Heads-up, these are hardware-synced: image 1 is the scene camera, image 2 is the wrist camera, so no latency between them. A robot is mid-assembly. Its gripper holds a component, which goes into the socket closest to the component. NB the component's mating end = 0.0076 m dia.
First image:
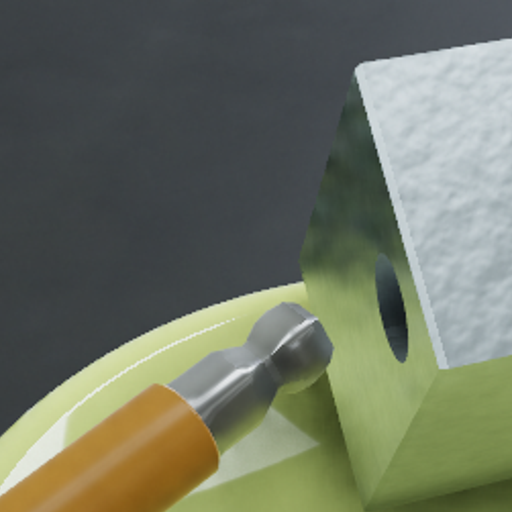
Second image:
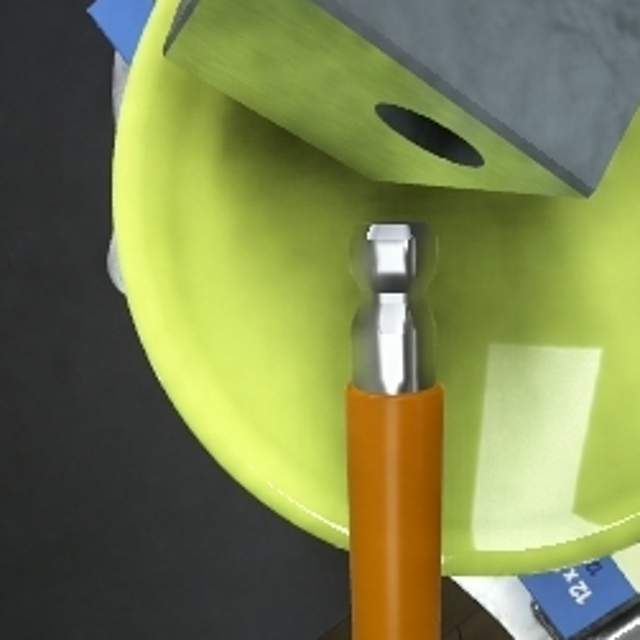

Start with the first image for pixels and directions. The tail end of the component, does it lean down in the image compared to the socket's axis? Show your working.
Leading end at (312, 329)
10 mm back along its center line: (205, 411)
If it were straight, that would be at (175, 358)
The difference has a component of 57.4 px down in the image
At about 14.29 px/mm, that's 57.4 / 14.29 = 4.0 mm
Its tail end leans asin(4.0 / 10) = 24° that way, so its leading end points up in the image
=> yes
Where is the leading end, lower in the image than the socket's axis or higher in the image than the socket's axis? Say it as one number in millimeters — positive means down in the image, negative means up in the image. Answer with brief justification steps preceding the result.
Leading end at (312, 329), socket at (391, 308)
Gap along the axis ≈ 5.9 mm
Pushed straight in, it lands at (391, 313)
Its miss has a component of 5.4 px down in the image
Scale that way ≈ 13.68 px/mm
Offset = 5.4 / 13.68 = 0.4 mm
=> 0.4
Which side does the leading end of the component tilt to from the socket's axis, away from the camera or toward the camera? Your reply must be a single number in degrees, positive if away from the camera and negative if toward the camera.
13
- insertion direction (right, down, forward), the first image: [0.93, -0.17, 0.32]
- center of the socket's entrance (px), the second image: (429, 136)
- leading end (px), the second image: (392, 221)
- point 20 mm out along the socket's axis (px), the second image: (309, 402)
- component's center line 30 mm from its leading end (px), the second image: (394, 593)
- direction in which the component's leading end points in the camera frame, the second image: [0.00, -0.94, -0.33]
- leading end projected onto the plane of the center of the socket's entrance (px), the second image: (430, 139)
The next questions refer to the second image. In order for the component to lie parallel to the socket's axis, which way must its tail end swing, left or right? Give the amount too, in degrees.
left, 26 deg
